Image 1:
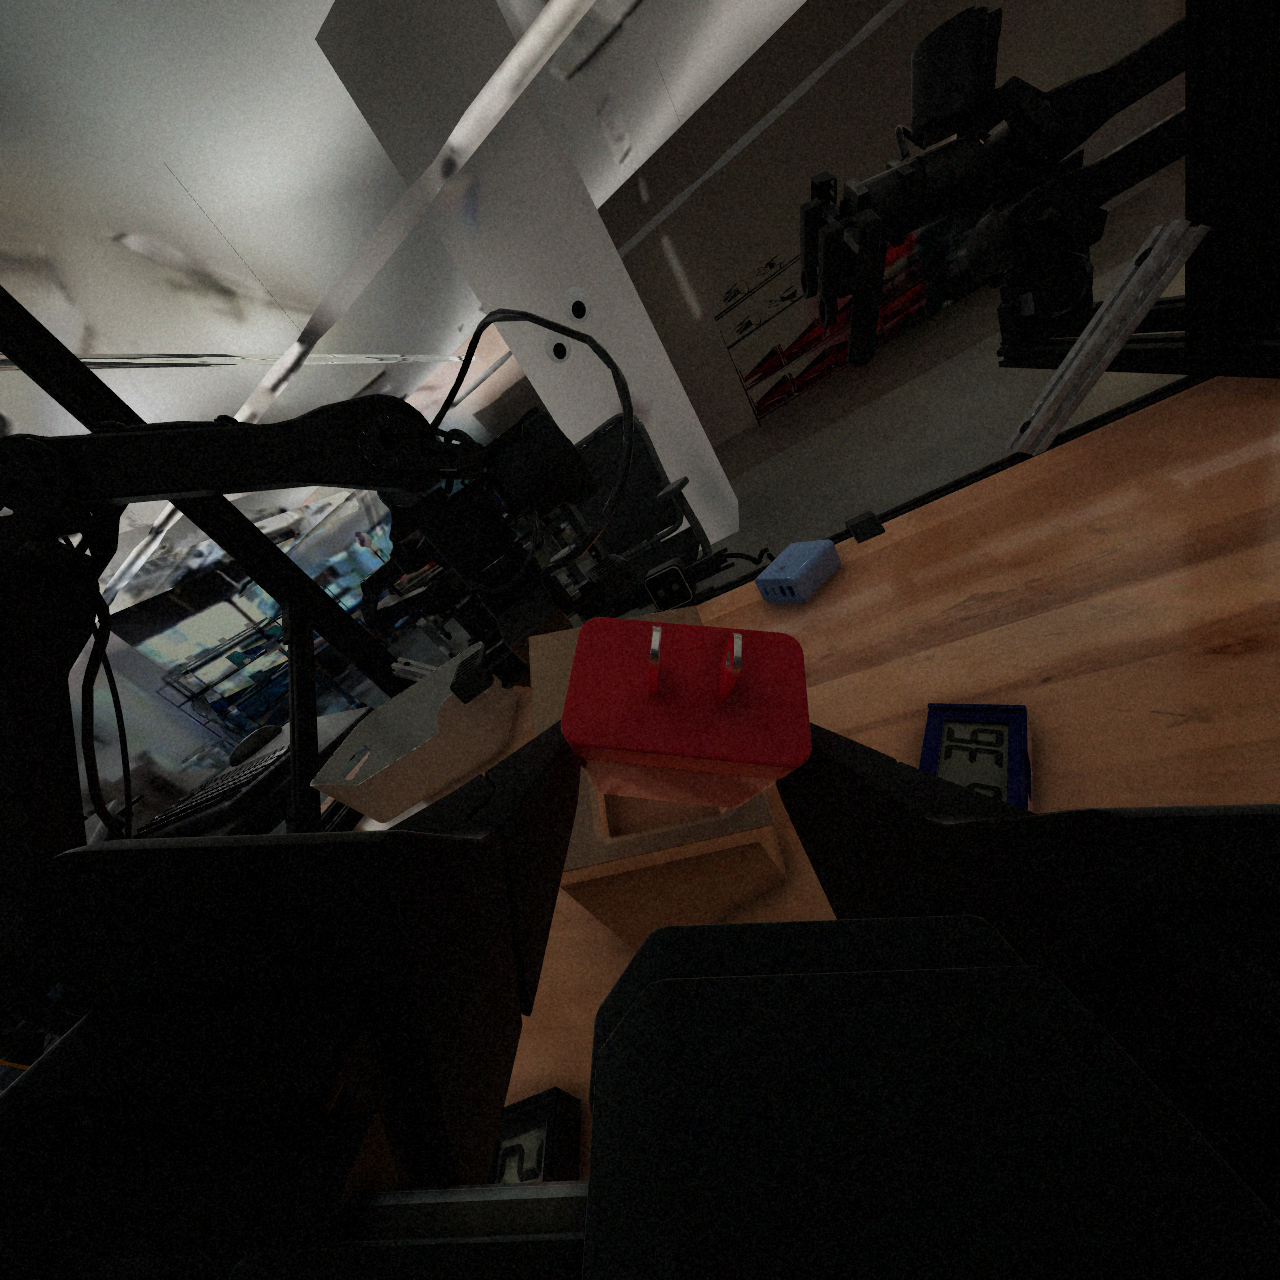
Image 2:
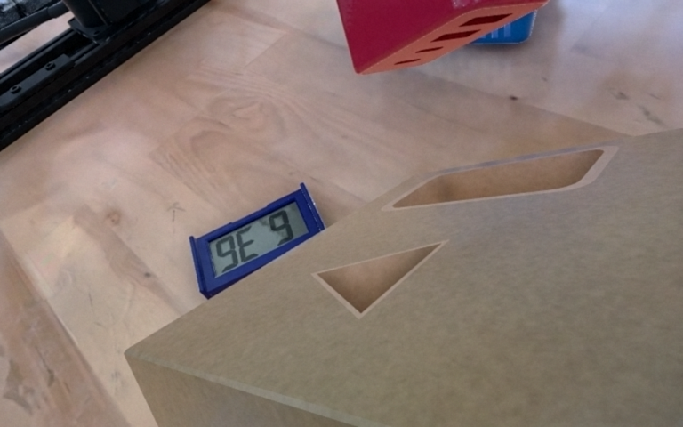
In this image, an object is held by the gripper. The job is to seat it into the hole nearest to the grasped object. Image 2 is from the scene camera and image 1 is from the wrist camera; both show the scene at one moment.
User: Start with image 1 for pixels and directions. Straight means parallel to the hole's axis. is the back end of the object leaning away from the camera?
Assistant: no

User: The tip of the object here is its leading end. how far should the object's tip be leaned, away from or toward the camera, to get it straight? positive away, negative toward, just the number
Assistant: -6°

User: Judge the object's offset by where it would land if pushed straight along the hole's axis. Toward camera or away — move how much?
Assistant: 0.9 mm away from the camera.

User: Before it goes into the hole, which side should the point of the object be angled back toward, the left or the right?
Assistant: It should be angled back toward the right.

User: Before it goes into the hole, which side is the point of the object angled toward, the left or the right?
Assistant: It's angled toward the left.

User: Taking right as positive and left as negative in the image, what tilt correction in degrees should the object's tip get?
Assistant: 3°

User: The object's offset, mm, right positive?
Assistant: 4.2 mm

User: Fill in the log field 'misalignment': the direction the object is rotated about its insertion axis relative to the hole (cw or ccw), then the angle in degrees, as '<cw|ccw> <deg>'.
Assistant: cw 17

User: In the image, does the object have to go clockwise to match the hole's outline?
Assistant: No.

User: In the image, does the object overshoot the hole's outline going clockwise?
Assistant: Yes.
